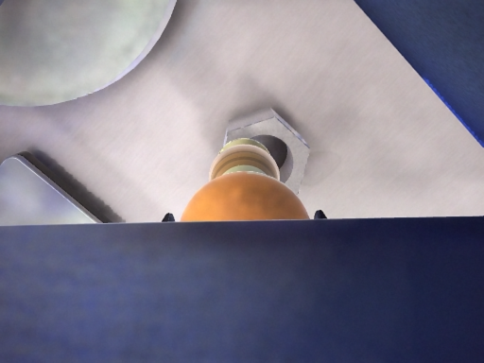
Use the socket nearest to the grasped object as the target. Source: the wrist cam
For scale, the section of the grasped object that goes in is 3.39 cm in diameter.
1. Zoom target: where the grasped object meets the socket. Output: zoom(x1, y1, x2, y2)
zoom(160, 70, 330, 240)
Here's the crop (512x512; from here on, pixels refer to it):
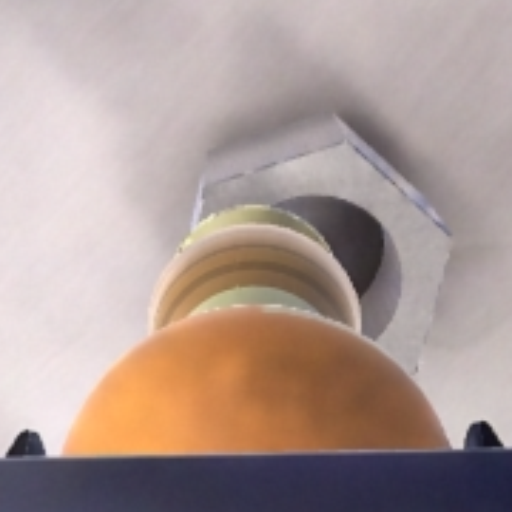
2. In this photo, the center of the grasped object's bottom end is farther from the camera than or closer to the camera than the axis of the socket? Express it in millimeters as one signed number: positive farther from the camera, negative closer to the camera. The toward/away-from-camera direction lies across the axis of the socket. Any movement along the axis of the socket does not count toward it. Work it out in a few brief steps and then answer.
Leading end at (253, 288), socket at (313, 282)
Gap along the axis ≈ 22.8 mm
Pushed straight in, it lands at (251, 255)
Its miss has a component of 37.3 px closer to the camera
Scale that way ≈ 4.97 px/mm
Offset = 37.3 / 4.97 = 7.5 mm
So: -7.5
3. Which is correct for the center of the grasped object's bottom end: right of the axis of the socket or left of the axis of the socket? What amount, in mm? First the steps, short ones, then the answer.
Leading end at (253, 288), socket at (313, 282)
Gap along the axis ≈ 22.8 mm
Pushed straight in, it lands at (251, 255)
Its miss has a component of 56.9 px left
Scale that way ≈ 5.16 px/mm
Offset = 56.9 / 5.16 = 11.0 mm
So: 11.0 mm left
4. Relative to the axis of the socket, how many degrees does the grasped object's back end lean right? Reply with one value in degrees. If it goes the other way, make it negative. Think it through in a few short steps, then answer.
Leading end at (253, 288)
50 mm back along its center line: (255, 395)
If it were straight, that would be at (261, 390)
The difference has a component of 7.4 px left
At about 7.33 px/mm, that's 7.4 / 7.33 = 1.0 mm
Its back end leans asin(1.0 / 50) = 1° that way, so its leading end points right
So: -1
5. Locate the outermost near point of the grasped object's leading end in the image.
(239, 205)
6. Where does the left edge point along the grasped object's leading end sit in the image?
(169, 302)
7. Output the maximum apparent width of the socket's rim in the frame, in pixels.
178
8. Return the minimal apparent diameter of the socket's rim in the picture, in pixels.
170
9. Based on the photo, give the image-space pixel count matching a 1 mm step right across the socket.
5.1
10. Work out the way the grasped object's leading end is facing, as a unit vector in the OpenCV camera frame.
[0.00, -0.33, 0.94]
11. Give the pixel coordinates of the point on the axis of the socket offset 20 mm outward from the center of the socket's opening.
(321, 313)
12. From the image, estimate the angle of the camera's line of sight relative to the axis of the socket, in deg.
16
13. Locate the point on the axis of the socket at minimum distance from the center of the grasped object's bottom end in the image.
(322, 317)
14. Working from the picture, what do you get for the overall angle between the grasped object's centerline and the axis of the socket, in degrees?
1
